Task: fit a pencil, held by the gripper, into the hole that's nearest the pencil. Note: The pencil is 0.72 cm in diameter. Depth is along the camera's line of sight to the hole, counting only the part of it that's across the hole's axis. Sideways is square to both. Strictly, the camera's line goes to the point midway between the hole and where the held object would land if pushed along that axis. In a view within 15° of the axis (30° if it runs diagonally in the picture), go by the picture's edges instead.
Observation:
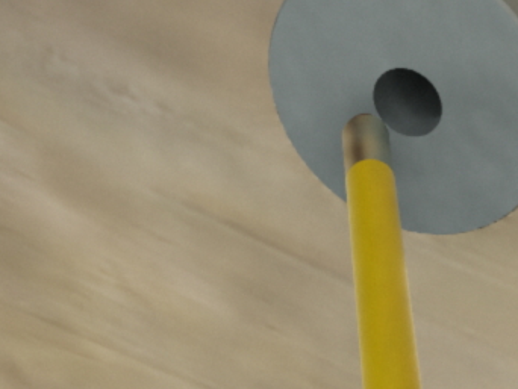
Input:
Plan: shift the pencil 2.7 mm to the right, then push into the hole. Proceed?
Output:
Not yet. Swing the pencil's tail end 20 degrees to the left and 16 degrees away from the viewer, pivoting on its leading end. Then make that move, and push it straight in.
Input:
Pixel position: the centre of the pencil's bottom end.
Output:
[364, 129]
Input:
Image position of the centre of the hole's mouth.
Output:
[407, 103]
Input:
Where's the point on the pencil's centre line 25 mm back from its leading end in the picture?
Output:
[374, 218]
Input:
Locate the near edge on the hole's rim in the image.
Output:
[426, 78]
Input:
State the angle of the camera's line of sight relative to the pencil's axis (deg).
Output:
29
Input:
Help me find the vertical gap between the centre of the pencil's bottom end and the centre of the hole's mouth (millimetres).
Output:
13.2
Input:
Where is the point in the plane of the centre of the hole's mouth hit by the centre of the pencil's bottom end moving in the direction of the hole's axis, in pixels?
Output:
[396, 89]
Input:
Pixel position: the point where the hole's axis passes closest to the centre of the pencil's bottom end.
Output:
[376, 143]
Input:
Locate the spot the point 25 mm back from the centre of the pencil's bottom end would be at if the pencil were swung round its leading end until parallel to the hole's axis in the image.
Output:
[297, 214]
